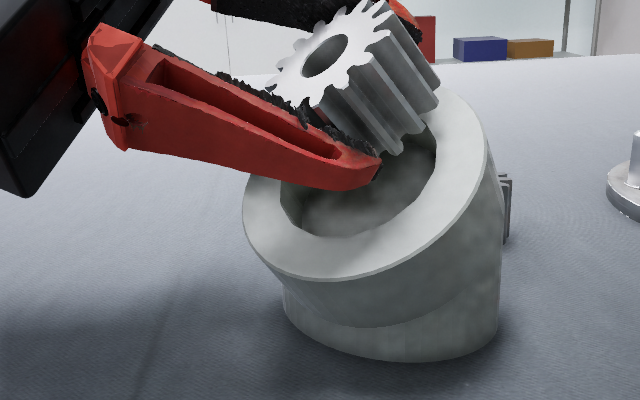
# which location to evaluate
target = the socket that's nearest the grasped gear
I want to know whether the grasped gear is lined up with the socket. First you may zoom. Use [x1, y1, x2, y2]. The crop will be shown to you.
[200, 0, 530, 330]
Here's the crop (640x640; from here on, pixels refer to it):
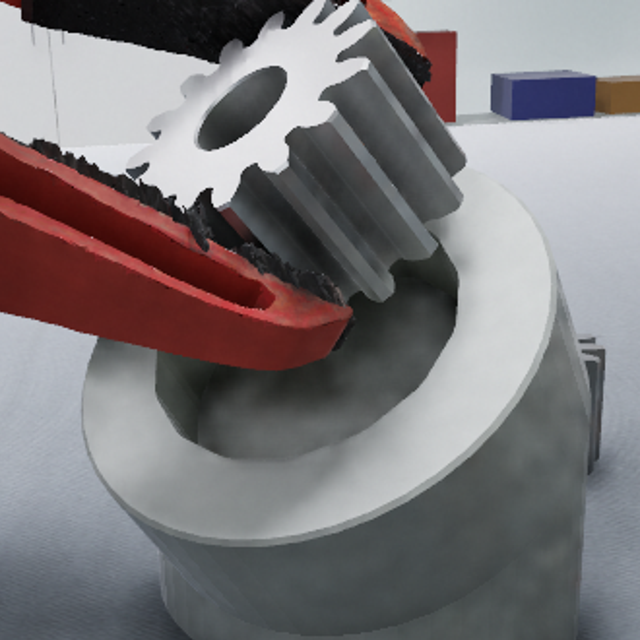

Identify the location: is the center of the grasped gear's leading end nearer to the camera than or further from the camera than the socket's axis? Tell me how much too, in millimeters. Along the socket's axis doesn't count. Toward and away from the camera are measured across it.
Further, 8.4 mm

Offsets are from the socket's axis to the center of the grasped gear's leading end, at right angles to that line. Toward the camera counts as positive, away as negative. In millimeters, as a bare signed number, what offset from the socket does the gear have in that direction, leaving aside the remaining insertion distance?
-8.4

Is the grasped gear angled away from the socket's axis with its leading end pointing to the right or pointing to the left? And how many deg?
Right, 11°

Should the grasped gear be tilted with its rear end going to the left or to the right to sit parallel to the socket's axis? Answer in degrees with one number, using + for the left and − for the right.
-11

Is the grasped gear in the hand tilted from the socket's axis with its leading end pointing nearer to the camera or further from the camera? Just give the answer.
Nearer

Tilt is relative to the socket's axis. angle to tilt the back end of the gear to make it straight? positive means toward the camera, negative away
+7°
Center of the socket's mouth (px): [299, 325]
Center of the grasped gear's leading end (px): [339, 230]
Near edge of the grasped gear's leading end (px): [379, 306]
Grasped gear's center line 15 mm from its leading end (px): [282, 160]
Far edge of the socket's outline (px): [257, 235]
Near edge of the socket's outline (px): [351, 437]
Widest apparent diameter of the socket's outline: 324 px
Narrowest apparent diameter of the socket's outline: 219 px
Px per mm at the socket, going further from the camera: 4.6
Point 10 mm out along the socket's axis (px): [274, 279]
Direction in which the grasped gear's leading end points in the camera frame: [0.59, 0.58, 0.56]
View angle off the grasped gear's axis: 58°
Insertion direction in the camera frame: [0.40, 0.61, 0.69]
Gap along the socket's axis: 5.5 mm
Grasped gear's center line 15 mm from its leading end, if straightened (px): [303, 155]
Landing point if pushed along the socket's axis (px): [351, 256]
